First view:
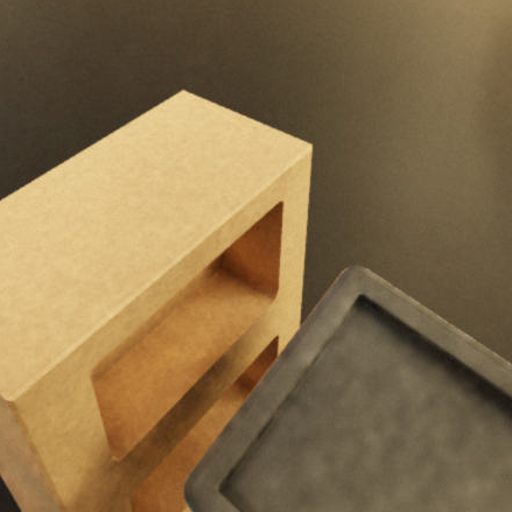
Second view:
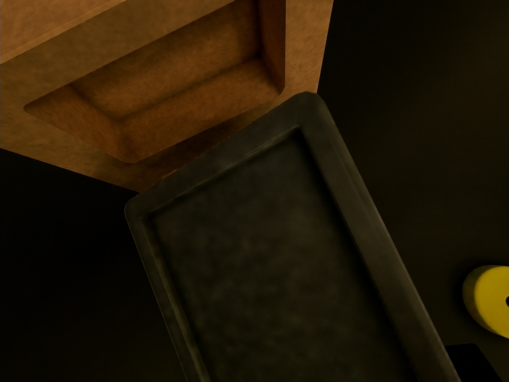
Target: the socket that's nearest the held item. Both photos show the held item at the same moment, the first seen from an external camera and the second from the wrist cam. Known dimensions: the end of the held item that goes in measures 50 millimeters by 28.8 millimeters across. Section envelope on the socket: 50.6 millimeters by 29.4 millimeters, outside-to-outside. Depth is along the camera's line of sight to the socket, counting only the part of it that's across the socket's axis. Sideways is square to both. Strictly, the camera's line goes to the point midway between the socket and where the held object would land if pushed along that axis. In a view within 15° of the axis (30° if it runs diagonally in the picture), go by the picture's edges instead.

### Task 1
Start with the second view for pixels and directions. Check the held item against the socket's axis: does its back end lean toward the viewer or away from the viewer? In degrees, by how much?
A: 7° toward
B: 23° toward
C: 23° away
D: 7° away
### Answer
D
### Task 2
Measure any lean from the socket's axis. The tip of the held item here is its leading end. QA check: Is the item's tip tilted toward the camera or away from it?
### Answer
The tip is tilted 7° toward the camera.
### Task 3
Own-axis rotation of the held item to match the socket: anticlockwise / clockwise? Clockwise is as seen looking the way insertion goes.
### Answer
clockwise
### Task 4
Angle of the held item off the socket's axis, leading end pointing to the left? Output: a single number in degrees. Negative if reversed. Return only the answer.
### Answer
0
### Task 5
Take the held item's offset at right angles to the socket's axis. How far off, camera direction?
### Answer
8.3 mm too far from the camera.
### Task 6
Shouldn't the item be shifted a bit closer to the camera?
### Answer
Yes
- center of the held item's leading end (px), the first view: [275, 384]
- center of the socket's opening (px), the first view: [203, 326]
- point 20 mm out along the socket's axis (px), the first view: [290, 385]
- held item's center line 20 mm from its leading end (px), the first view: [366, 458]
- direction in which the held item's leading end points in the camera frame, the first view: [-0.75, -0.49, 0.44]
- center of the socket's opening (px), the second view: [184, 98]
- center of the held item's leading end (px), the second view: [229, 161]
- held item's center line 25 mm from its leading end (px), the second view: [269, 257]
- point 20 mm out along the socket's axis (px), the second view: [214, 175]
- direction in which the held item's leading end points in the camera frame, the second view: [-0.39, -0.91, 0.13]
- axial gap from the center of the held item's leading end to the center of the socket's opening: 14.8 mm
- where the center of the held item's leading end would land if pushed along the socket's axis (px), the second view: [210, 113]
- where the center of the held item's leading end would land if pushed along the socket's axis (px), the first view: [216, 343]
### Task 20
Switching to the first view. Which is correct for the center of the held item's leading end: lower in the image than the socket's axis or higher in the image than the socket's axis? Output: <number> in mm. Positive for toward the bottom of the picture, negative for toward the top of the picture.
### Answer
1.3
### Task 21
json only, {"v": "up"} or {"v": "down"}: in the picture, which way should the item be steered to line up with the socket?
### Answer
{"v": "up"}
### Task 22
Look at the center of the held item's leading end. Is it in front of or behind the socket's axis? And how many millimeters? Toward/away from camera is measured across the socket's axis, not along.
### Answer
9.3 mm behind
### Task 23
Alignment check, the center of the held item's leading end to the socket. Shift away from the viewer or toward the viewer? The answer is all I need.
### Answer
toward
